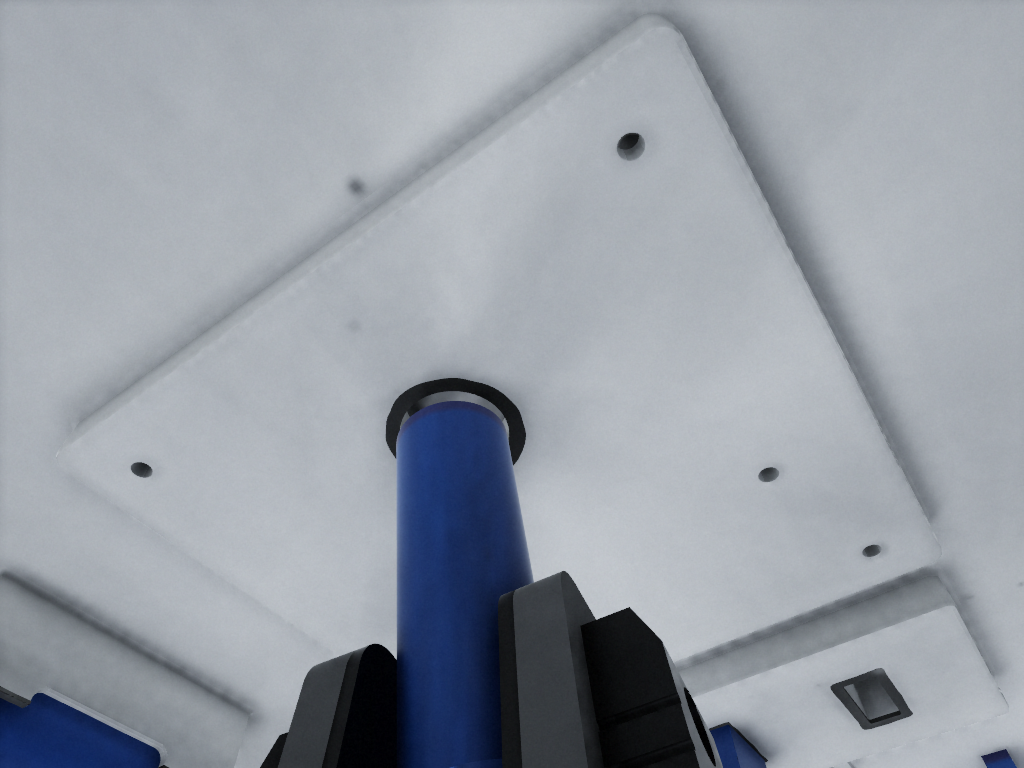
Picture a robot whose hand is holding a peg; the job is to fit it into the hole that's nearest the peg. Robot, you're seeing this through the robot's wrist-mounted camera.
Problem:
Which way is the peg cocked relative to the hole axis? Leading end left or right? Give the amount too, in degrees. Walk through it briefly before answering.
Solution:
Leading end at [452, 441]
30 mm back along its center line: [469, 620]
If it were straight, that would be at [439, 616]
The difference has a component of 30.9 px right
At about 8.86 px/mm, that's 30.9 / 8.86 = 3.5 mm
Its back end leans asin(3.5 / 30) = 7° that way, so its leading end points left
So: Left, 7°

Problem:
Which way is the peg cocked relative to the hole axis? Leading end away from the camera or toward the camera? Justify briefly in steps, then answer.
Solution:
If it were straight, the peg would be seen about 41° from end-on
It's seen about 43° from end-on
Its back end leans 43 - 41 = 2° away from the camera, so its leading end points toward the camera
So: Toward

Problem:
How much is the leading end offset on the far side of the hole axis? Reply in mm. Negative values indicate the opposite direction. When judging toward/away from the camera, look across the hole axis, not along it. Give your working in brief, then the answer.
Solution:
Leading end at [452, 441], hole at [454, 434]
Gap along the axis ≈ 6.4 mm
Pushed straight in, it lands at [454, 413]
Its miss has a component of 20.9 px toward the camera
Scale that way ≈ 4.97 px/mm
Offset = 20.9 / 4.97 = 4.2 mm
So: -4.2

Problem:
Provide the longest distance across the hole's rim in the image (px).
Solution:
109 px

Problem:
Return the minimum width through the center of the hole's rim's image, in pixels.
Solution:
83 px

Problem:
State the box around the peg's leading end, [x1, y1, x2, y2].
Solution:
[396, 398, 507, 480]

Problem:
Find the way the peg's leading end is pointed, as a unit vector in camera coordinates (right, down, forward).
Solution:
[-0.13, -0.62, 0.78]
